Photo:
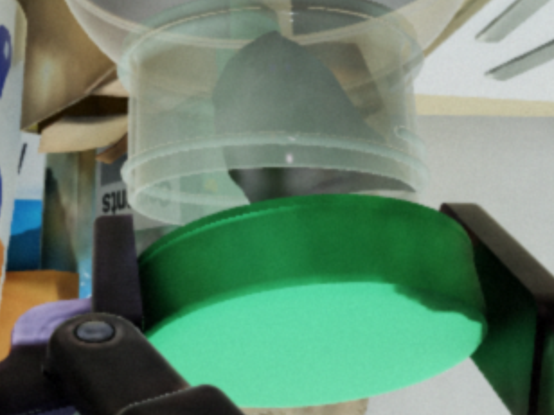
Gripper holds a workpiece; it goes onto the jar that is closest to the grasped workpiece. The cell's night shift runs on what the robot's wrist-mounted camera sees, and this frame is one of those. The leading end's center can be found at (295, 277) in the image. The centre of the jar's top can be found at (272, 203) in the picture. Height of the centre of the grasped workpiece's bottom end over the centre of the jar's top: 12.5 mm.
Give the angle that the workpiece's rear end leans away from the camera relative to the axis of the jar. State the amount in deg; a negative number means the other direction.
-15
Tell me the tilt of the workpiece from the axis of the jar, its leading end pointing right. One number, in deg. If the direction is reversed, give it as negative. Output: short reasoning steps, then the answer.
Leading end at (295, 277)
10 mm back along its center line: (305, 333)
If it were straight, that would be at (299, 337)
The difference has a component of 6.2 px right
At about 6.03 px/mm, that's 6.2 / 6.03 = 1.0 mm
Its rear end leans asin(1.0 / 10) = 6° that way, so its leading end points left
Answer: -6
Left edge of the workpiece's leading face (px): (128, 294)
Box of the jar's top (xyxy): [126, 165, 425, 231]
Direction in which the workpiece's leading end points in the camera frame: [-0.04, -0.78, 0.62]
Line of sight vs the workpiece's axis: 67°
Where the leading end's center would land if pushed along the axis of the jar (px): (292, 206)
